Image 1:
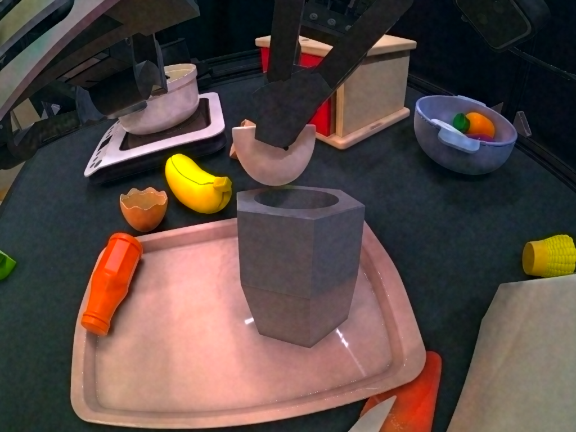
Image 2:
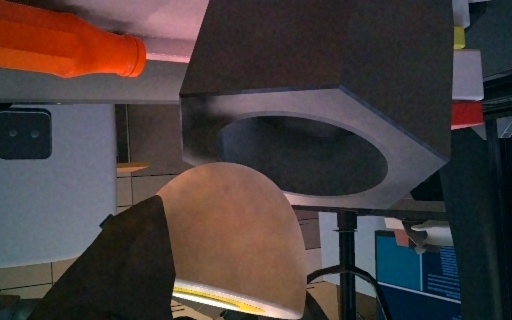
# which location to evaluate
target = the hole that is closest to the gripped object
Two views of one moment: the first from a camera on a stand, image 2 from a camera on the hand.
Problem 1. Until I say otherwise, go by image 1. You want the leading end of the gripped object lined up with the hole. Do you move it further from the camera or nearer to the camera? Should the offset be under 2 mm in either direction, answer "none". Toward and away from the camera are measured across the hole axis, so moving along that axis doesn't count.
nearer
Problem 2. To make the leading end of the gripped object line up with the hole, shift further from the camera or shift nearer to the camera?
nearer
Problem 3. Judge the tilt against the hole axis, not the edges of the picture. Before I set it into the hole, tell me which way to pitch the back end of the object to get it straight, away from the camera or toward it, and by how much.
Away from the camera by 2°
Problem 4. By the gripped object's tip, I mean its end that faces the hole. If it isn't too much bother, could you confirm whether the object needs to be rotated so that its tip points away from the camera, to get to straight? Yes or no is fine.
No
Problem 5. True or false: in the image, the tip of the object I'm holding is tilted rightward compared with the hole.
True
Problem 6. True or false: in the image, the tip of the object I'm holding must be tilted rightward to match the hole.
False
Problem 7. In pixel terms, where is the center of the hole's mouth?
[296, 197]
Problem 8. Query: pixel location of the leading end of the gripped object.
[275, 184]
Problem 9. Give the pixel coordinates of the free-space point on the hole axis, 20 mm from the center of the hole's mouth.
[297, 154]
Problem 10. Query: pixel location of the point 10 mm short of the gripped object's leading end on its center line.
[275, 164]
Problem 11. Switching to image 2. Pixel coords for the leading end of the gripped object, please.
[238, 169]
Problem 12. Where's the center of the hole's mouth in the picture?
[298, 161]
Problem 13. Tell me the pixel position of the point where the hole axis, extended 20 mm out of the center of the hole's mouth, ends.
[282, 246]
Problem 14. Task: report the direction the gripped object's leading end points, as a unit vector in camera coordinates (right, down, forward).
[0.21, -0.91, 0.37]
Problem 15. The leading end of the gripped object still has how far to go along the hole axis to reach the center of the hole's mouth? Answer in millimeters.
4 mm
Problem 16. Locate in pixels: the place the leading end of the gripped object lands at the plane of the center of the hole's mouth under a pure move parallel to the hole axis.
[242, 152]
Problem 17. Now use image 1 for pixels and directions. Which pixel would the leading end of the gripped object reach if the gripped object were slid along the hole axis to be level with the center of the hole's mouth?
[275, 193]
